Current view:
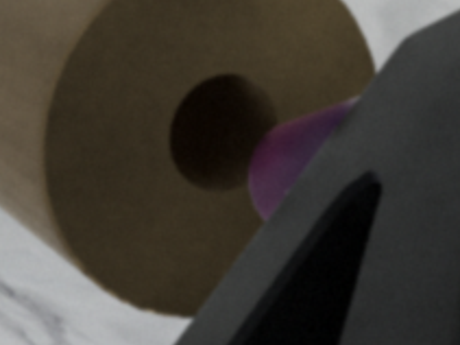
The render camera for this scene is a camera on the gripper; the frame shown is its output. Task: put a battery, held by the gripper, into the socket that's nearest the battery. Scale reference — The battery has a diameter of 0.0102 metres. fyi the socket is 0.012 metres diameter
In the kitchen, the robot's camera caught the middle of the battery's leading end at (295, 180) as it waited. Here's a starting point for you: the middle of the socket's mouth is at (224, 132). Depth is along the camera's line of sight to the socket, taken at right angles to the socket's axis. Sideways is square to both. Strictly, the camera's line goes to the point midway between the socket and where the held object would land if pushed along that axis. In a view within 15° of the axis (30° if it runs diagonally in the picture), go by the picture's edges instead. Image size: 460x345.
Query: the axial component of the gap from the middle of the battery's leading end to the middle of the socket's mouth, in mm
19.2

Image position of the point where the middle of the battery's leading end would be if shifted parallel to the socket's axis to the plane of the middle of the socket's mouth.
(206, 140)

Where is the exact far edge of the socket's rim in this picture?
(271, 153)

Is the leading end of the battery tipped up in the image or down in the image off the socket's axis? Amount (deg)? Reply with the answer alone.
19 deg down

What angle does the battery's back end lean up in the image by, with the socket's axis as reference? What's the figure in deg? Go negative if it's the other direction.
19

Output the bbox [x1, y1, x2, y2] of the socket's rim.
[169, 74, 277, 191]

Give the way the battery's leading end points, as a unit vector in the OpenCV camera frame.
[-0.56, 0.30, 0.77]

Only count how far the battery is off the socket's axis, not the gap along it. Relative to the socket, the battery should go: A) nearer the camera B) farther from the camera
B

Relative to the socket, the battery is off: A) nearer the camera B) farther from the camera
A

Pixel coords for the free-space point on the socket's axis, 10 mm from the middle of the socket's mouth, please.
(268, 151)
